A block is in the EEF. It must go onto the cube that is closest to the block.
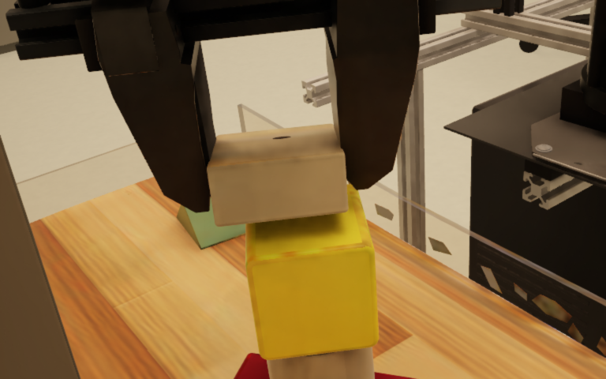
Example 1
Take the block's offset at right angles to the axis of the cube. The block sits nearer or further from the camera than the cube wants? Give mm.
Further, 3 mm.

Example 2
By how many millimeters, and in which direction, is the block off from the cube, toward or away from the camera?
3 mm away from the camera

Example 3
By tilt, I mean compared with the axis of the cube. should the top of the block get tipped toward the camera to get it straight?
yes

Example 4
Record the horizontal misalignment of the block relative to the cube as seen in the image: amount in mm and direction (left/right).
5 mm left

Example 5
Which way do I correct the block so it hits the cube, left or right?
right
